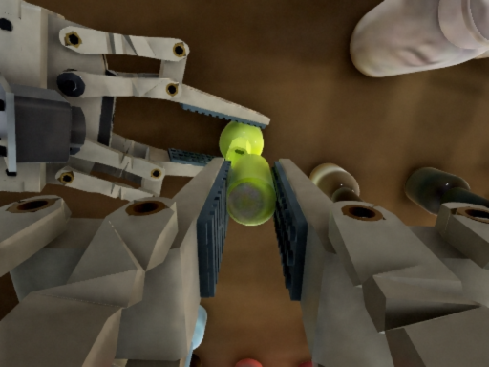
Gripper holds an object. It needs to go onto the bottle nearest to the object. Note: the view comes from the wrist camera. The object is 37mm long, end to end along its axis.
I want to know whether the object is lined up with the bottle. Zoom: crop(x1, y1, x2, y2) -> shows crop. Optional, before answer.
crop(200, 130, 300, 230)
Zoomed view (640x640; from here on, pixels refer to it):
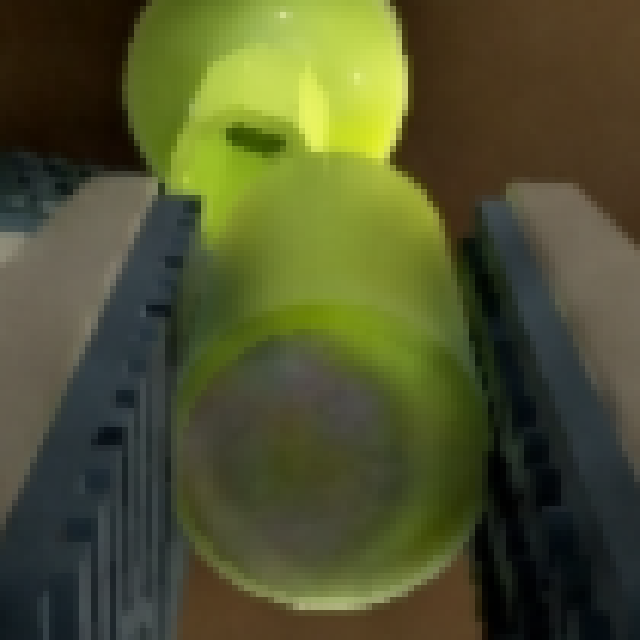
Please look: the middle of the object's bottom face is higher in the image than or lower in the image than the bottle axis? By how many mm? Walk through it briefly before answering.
Leading end at (332, 260), bottle at (244, 184)
Gap along the axis ≈ 12.8 mm
Pushed straight on, it lands at (331, 216)
Its miss has a component of 31.4 px toward the bottom of the picture
Scale that way ≈ 12.21 px/mm
Offset = 31.4 / 12.21 = 2.6 mm
Answer: lower, 2.6 mm
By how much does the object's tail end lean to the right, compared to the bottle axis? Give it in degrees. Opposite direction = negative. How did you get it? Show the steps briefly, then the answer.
Leading end at (332, 260)
30 mm back along its center line: (328, 418)
If it were straight, that would be at (334, 409)
The difference has a component of 5.7 px to the left
At about 18.16 px/mm, that's 5.7 / 18.16 = 0.3 mm
Its tail end leans asin(0.3 / 30) = 1° that way, so its leading end points to the right
Answer: -1
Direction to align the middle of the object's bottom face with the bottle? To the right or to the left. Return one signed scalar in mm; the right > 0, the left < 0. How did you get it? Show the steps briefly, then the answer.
Leading end at (332, 260), bottle at (244, 184)
Gap along the axis ≈ 12.8 mm
Pushed straight on, it lands at (331, 216)
Its miss has a component of 87.4 px to the right
Scale that way ≈ 12.52 px/mm
Offset = 87.4 / 12.52 = 7.0 mm
Answer: -7.0
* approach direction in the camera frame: [0.02, -0.32, 0.95]
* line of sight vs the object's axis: 17 degrees
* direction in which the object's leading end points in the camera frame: [0.03, -0.34, 0.94]
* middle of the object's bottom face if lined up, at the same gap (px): (235, 225)
